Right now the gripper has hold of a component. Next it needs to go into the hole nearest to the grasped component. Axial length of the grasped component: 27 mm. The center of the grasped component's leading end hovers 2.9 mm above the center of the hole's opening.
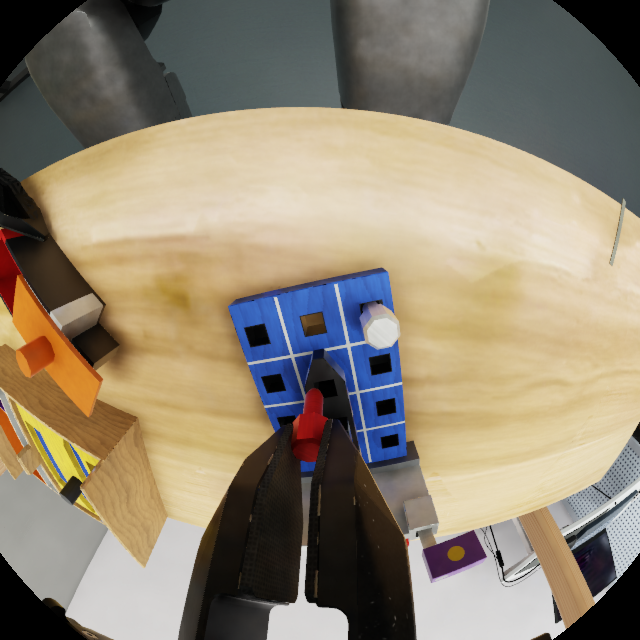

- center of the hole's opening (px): (325, 389)
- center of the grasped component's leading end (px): (314, 392)
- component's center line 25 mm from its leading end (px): (310, 447)
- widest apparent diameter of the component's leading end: 15 px
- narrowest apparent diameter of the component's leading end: 11 px
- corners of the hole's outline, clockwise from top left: (312, 382), (333, 378), (337, 395), (317, 399)
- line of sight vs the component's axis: 41 degrees
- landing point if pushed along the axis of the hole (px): (314, 387)
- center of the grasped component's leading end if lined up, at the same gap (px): (325, 393)
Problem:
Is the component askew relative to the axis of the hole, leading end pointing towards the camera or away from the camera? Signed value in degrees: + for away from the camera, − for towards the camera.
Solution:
-6
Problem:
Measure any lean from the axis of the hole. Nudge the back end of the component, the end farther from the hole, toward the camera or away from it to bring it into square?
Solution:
Toward the camera
